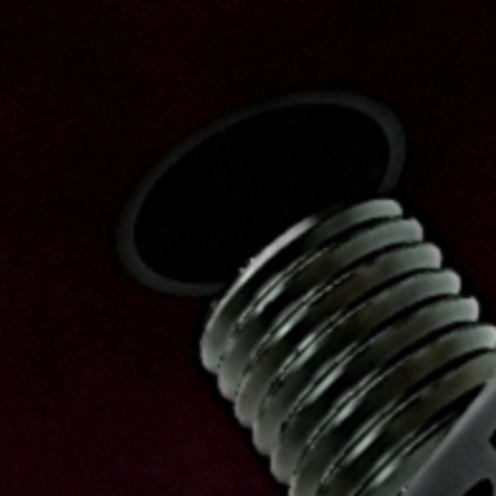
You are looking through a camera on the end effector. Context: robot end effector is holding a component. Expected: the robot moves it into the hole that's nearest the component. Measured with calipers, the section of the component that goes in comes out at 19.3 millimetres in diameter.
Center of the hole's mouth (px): [265, 196]
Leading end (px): [295, 270]
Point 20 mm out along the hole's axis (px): [355, 405]
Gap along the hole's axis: 9.0 mm
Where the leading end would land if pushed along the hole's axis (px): [256, 181]
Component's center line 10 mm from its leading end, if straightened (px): [342, 379]
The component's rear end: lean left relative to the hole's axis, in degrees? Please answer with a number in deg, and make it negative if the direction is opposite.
-10
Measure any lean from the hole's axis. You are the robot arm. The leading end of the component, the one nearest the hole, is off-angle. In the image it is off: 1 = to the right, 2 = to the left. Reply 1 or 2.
2
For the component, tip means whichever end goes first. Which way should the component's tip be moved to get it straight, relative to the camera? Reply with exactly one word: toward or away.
away
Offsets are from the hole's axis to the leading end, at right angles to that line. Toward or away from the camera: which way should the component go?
Away from the camera
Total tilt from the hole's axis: 15 degrees
